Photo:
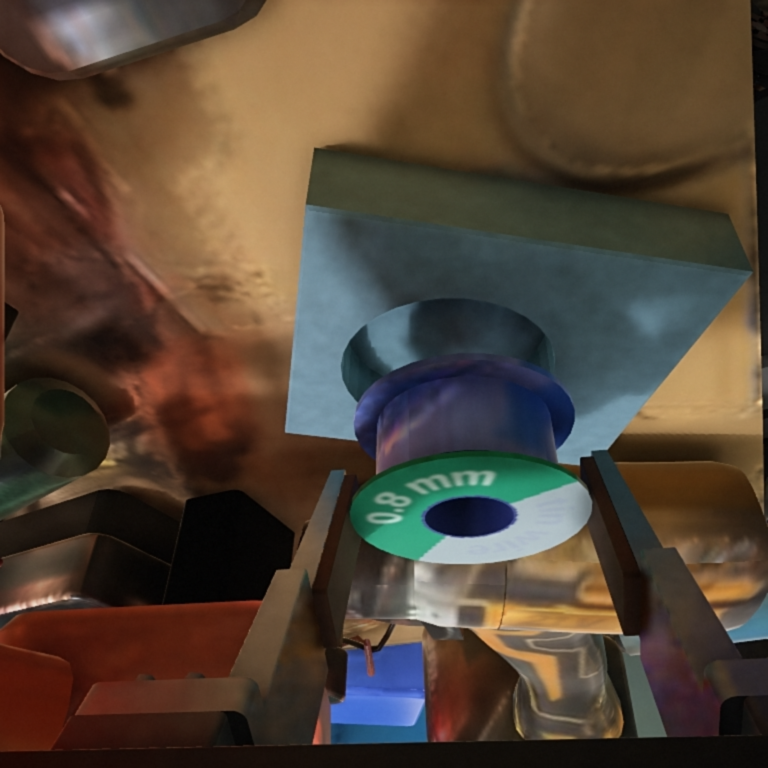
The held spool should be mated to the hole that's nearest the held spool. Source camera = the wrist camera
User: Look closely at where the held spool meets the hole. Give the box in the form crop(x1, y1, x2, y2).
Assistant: crop(280, 220, 670, 610)
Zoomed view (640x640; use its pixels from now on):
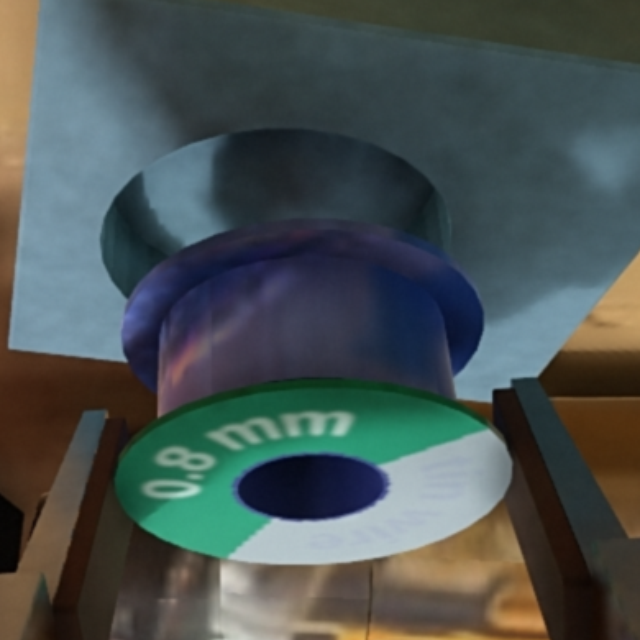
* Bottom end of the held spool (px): (299, 331)
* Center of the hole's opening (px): (273, 250)
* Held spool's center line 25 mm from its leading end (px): (309, 475)
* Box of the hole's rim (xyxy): [99, 128, 451, 345]
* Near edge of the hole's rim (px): (266, 128)
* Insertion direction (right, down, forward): [0.03, -0.80, 0.60]
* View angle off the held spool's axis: 56°
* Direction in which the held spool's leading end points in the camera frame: [0.01, -0.80, 0.60]

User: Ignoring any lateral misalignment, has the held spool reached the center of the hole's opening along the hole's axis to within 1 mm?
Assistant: No
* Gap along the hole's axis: 17.2 mm
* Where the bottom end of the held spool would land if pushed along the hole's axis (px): (295, 246)
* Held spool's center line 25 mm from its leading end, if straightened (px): (306, 474)

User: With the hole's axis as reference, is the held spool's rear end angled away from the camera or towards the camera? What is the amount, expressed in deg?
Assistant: 0°

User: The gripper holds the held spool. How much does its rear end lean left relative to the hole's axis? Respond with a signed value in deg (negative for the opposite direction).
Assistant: -1

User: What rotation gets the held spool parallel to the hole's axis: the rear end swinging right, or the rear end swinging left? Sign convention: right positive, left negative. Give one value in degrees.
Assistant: -1

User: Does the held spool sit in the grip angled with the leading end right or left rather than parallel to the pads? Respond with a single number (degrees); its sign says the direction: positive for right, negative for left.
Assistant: 0

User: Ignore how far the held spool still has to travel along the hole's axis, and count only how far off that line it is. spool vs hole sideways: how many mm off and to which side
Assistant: 3.6 mm, right

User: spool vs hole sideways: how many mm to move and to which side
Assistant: 3.6 mm, left

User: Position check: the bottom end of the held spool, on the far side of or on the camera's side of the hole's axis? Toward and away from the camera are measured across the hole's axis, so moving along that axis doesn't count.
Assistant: Camera's side

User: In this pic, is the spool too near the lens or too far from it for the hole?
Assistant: Too near
